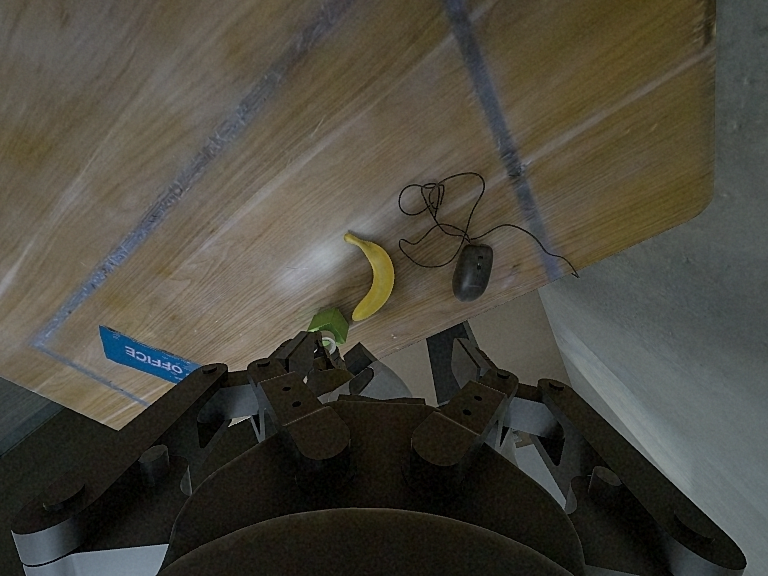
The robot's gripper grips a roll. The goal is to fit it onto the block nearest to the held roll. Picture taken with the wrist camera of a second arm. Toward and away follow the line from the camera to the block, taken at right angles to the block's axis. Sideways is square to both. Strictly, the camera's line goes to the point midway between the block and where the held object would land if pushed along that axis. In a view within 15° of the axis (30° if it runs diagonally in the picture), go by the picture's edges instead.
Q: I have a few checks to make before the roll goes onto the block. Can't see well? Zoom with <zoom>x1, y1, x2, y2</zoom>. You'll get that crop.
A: <zoom>260, 280, 360, 380</zoom>
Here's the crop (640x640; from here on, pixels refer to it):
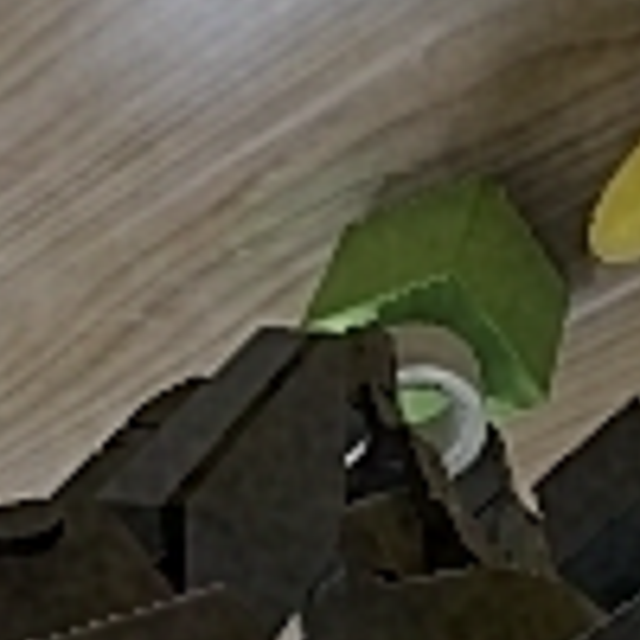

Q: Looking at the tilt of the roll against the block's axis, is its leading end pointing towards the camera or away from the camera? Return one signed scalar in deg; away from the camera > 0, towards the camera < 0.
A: 15.1

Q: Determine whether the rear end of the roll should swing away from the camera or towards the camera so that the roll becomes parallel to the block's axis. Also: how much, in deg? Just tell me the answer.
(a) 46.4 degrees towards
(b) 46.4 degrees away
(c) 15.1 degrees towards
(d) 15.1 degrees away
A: d

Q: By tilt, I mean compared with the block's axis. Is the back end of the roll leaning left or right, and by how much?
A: Right, 12.6°

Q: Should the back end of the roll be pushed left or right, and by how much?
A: Left, 12.6°

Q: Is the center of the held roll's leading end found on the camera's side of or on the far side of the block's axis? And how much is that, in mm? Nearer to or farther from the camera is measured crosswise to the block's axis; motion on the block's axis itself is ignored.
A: Can't tell exactly from this view: somewhere between 11 mm to the camera's side and 1 mm to the far side. I'd look again from closer, or from another side.
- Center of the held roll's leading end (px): [409, 383]
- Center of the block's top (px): [423, 369]
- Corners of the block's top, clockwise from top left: [293, 332], [452, 274], [549, 405], [396, 457]
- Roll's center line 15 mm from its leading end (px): [411, 413]
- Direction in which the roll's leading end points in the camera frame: [-0.27, -0.36, 0.89]
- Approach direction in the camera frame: [0.03, -0.52, 0.85]

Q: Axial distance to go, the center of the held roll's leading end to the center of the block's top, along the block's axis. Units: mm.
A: Hard to tell from this far: roughly 0 to 37 mm. A closer look would settle it.
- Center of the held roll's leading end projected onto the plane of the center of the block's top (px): [419, 354]
